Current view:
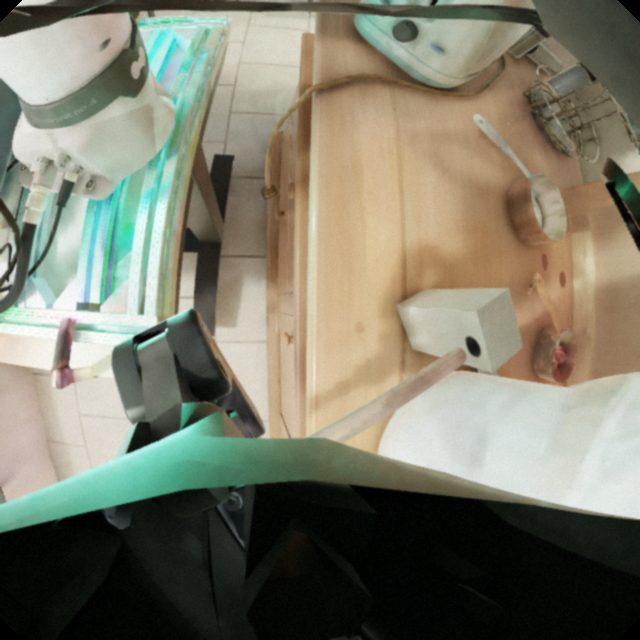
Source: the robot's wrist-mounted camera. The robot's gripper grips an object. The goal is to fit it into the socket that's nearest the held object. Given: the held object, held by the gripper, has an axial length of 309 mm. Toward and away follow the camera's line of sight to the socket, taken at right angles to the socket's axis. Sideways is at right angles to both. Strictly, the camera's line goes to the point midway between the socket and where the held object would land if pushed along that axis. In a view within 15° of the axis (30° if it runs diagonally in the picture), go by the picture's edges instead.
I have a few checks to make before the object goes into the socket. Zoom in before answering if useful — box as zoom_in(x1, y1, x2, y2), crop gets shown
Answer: zoom_in(390, 300, 490, 400)
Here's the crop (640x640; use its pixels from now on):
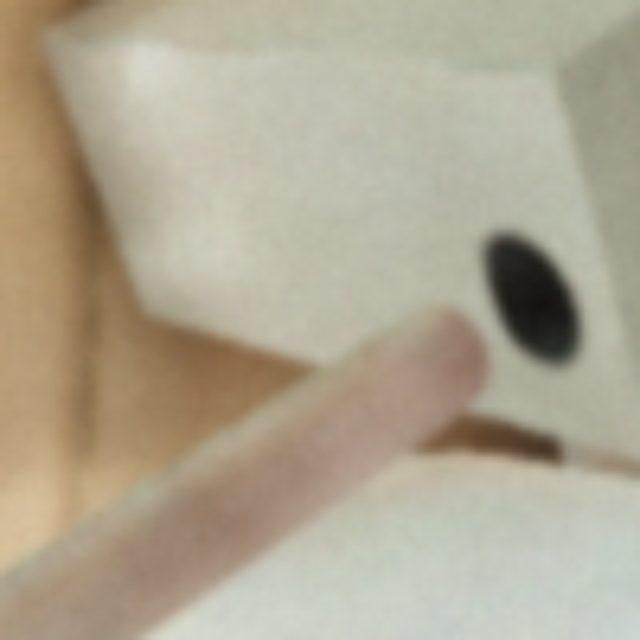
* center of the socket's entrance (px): (530, 299)
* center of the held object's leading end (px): (462, 342)
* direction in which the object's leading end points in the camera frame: [0.87, -0.42, 0.27]
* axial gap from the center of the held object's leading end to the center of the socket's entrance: 0.0098 m
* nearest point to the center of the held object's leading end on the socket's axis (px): (466, 346)
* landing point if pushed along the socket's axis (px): (527, 294)
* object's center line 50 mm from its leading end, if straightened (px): (73, 606)

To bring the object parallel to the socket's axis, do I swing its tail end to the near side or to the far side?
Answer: far side

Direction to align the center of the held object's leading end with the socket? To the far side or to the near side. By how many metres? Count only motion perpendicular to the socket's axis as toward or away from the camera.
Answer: 0.0000 m
